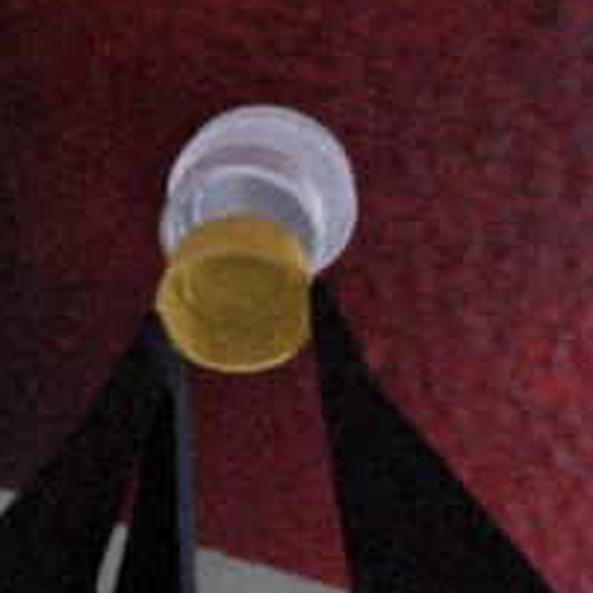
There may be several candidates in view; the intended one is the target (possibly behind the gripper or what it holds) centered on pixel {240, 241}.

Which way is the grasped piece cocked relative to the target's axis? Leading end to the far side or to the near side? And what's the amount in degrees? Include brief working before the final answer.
Leading end at (238, 273)
10 mm back along its center line: (237, 303)
If it were straight, that would be at (231, 302)
The difference has a component of 0.1 px to the far side
At about 3.96 px/mm, that's 0.1 / 3.96 = 0.0 mm
Its tail end leans asin(0.0 / 10) = 0° that way
Answer: 0 degrees
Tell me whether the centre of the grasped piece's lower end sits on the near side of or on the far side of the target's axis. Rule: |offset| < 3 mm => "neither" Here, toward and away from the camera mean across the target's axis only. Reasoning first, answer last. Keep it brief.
Leading end at (238, 273), target at (240, 241)
Gap along the axis ≈ 4.8 mm
Pushed straight on, it lands at (241, 261)
Its miss has a component of 18.8 px to the far side
Scale that way ≈ 3.91 px/mm
Offset = 18.8 / 3.91 = 4.8 mm
Answer: Far side
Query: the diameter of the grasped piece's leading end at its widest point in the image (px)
142 px
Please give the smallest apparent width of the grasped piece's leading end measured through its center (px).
115 px
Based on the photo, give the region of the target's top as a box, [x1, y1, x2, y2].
[160, 165, 323, 307]
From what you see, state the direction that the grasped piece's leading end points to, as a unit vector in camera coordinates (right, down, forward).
[0.05, -0.64, 0.77]
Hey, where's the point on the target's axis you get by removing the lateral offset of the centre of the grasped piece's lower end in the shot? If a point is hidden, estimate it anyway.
(237, 254)
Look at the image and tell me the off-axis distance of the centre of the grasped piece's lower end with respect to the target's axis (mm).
5.0 mm
